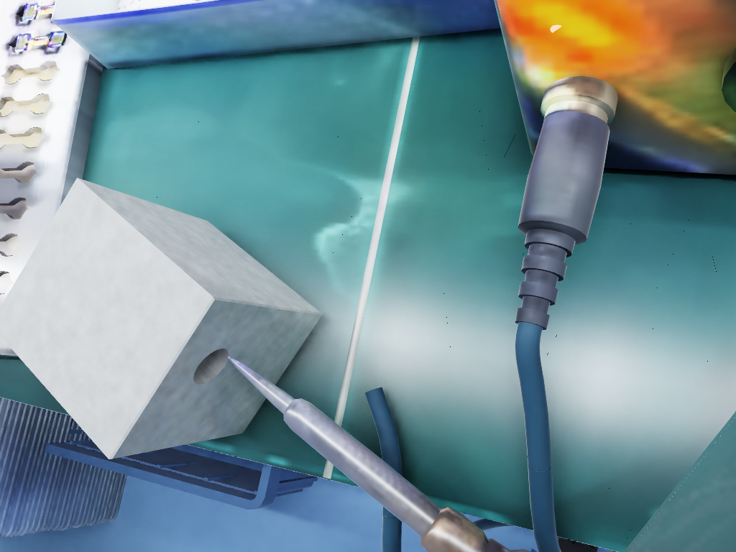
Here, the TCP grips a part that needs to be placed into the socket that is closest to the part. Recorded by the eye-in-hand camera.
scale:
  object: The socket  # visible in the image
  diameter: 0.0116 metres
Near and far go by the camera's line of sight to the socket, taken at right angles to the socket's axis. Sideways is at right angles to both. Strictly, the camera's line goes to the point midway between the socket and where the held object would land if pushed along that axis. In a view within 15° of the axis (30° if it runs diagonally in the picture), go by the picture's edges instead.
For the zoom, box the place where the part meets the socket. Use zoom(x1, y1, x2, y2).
zoom(160, 250, 320, 410)
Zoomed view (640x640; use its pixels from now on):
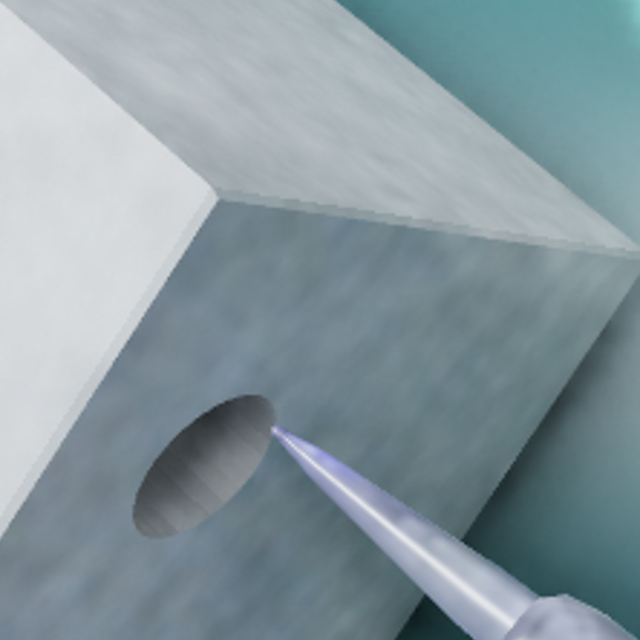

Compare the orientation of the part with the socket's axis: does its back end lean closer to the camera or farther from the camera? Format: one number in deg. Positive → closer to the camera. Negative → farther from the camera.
-11

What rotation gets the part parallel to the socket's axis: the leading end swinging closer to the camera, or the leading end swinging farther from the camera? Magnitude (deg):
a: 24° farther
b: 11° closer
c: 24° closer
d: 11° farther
d
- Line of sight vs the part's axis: 74°
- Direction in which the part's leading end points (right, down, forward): [-0.79, -0.59, 0.19]
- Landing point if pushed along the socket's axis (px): (255, 410)

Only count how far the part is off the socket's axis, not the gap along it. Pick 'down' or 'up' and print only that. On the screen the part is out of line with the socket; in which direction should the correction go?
down
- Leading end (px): (274, 428)
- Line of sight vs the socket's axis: 62°
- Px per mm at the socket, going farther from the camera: 7.1
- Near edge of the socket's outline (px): (173, 438)
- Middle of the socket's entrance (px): (205, 466)
